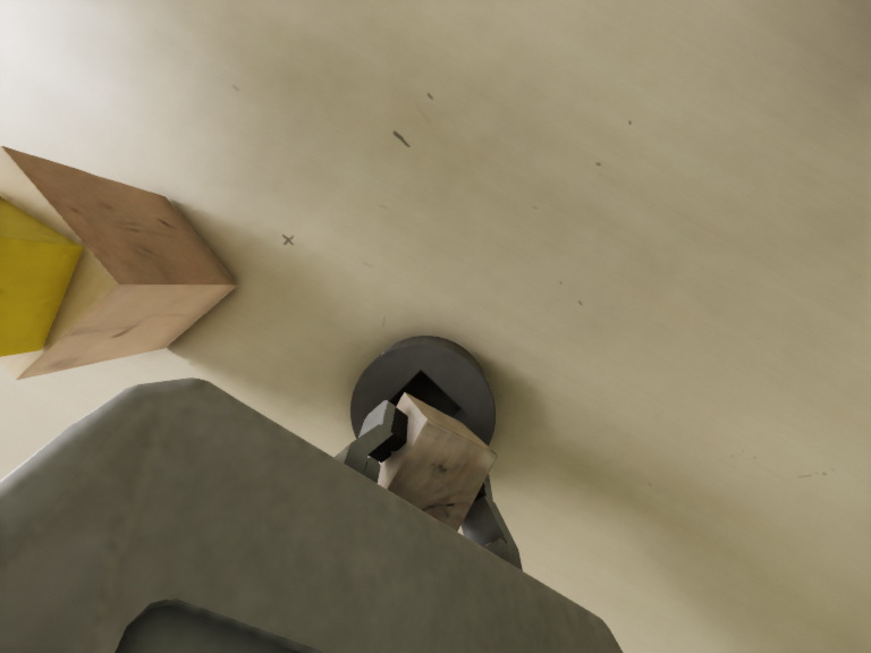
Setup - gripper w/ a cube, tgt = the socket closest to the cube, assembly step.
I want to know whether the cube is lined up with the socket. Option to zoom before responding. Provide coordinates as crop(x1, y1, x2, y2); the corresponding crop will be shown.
crop(350, 300, 550, 500)
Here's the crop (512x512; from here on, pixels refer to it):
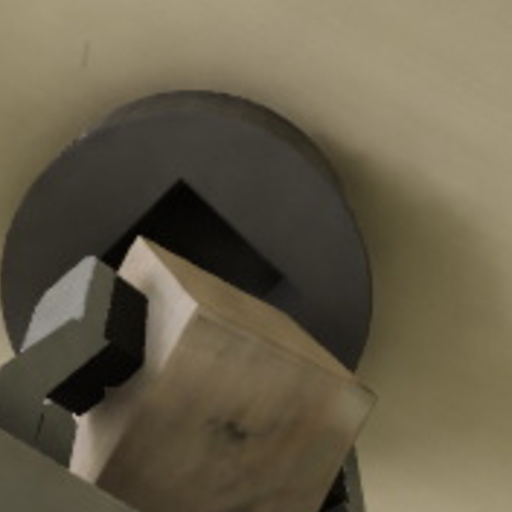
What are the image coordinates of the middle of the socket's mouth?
(183, 296)
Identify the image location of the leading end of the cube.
(167, 358)
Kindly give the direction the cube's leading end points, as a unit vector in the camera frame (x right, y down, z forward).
[-0.33, -0.07, 0.94]
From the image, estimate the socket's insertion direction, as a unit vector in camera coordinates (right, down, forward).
[0.06, -0.13, 0.99]
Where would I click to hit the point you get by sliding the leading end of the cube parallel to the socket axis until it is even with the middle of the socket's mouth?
(181, 298)
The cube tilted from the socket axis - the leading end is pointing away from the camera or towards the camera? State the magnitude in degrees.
Away, 9°
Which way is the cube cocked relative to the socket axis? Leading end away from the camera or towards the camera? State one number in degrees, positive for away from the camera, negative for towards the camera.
9
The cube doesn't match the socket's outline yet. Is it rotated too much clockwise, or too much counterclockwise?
It's rotated too much counterclockwise.
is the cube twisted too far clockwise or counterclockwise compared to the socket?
counterclockwise
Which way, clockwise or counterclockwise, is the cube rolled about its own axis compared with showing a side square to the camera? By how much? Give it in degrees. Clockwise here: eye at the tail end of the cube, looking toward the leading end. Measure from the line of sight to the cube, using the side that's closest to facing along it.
Counterclockwise, 28°
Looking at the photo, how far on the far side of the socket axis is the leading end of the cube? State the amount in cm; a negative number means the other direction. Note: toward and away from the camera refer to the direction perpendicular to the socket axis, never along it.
0.07
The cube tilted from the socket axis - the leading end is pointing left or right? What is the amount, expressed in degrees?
Left, 21°
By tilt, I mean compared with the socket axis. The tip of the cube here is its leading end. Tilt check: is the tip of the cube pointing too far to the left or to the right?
left
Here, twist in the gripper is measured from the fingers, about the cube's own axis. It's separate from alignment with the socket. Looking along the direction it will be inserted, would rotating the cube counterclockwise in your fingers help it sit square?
No
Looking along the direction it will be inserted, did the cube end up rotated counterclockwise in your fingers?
Yes
